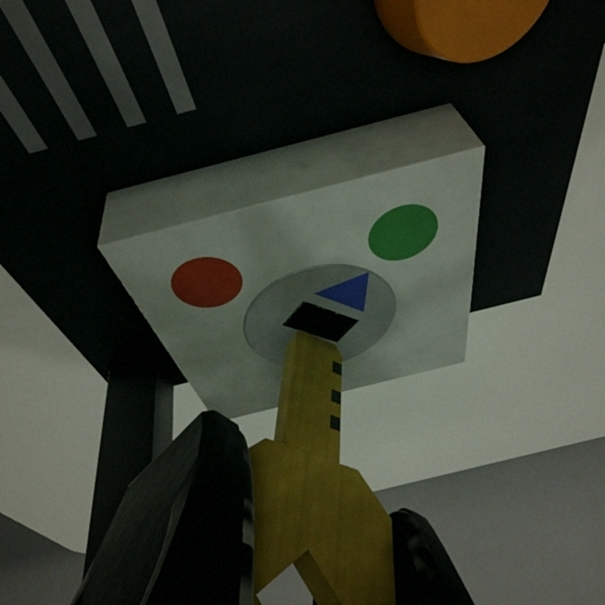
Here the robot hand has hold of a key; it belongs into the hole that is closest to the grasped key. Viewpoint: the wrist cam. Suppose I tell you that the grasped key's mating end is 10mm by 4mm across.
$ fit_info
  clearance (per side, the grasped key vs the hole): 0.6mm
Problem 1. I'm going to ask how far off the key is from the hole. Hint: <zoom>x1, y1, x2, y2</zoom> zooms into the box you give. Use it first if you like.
<zoom>160, 285, 480, 605</zoom>
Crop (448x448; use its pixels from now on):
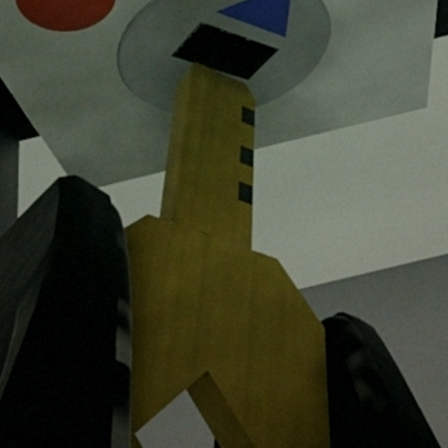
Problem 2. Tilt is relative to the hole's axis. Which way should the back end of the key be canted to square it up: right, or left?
It should be canted right.
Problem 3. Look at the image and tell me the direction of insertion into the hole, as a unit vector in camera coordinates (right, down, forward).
[-0.16, -0.72, 0.67]
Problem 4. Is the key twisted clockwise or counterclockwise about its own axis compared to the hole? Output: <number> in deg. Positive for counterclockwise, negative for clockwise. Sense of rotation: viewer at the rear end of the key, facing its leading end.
5
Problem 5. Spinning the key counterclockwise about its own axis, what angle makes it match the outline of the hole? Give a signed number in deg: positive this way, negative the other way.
-5
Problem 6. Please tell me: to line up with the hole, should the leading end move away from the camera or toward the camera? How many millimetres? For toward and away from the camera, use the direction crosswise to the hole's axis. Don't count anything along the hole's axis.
Away, 0.9 mm
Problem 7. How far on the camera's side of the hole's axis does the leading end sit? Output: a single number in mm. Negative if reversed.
0.9
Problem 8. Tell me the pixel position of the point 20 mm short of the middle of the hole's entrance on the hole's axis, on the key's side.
x=256, y=178
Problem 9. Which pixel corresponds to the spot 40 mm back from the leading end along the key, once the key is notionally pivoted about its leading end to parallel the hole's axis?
x=291, y=404
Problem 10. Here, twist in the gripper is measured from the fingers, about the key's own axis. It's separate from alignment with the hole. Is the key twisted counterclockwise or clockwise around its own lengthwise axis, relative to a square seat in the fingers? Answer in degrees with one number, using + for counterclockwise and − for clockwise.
10
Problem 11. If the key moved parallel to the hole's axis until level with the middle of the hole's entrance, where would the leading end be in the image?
x=211, y=51
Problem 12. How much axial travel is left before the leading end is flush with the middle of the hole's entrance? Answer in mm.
4.4 mm
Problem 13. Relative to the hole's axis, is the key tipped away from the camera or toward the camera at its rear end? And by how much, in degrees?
Toward, 4°
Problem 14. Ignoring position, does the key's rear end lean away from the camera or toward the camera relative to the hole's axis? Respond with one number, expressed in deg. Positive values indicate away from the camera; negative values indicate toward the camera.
-4
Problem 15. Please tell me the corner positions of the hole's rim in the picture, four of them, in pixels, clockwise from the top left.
x=202, y=26, x=272, y=50, x=247, y=76, x=177, y=54
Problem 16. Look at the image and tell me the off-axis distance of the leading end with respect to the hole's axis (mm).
2.0 mm
